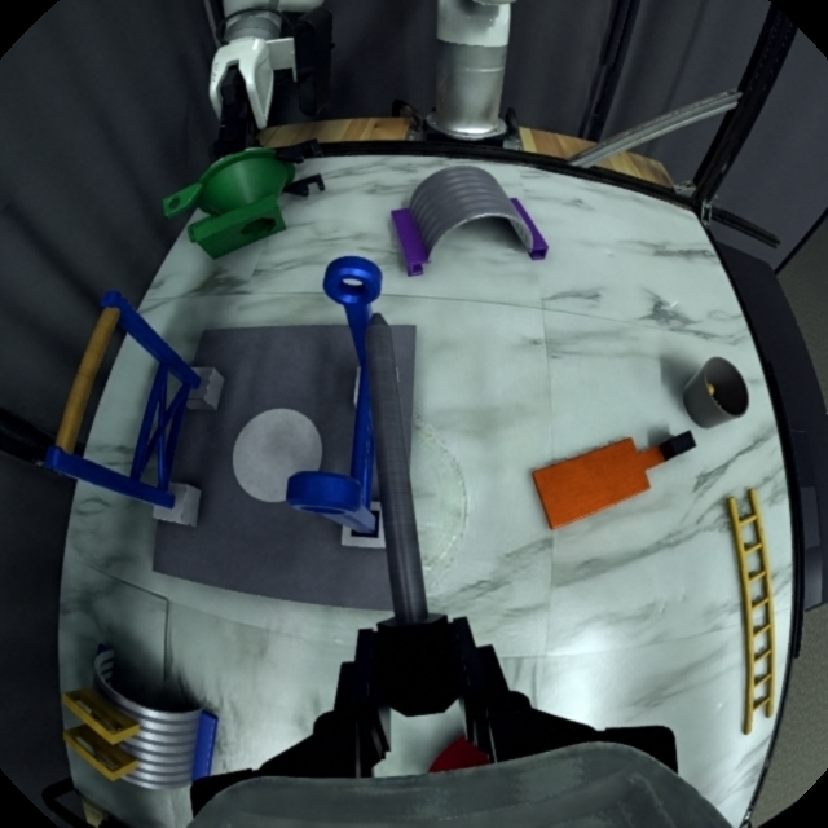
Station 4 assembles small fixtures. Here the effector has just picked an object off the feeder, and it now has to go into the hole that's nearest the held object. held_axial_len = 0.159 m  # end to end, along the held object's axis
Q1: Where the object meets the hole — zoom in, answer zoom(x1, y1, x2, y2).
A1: zoom(310, 270, 460, 420)
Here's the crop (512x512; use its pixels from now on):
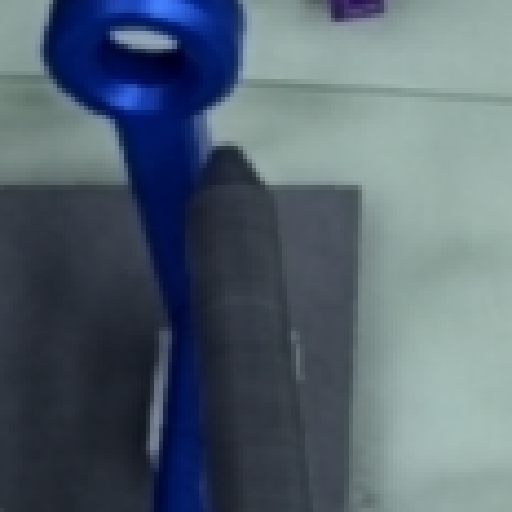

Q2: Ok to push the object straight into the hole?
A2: No. Tilt the object's tail end 9° left, pivoting on its leading end. Move the object 13.1 mm left and 2.9 mm farther from the camera. Then slide it straight in.
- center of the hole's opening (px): (138, 71)
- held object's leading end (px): (225, 151)
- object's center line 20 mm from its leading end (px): (238, 282)
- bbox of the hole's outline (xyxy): [80, 33, 196, 108]
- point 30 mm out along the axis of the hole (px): (109, 253)
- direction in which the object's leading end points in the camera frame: [-0.13, -0.93, 0.35]

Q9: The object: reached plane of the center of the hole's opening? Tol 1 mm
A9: no
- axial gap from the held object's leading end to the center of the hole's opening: 14.1 mm
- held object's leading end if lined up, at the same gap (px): (125, 152)
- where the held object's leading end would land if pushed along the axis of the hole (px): (234, 70)
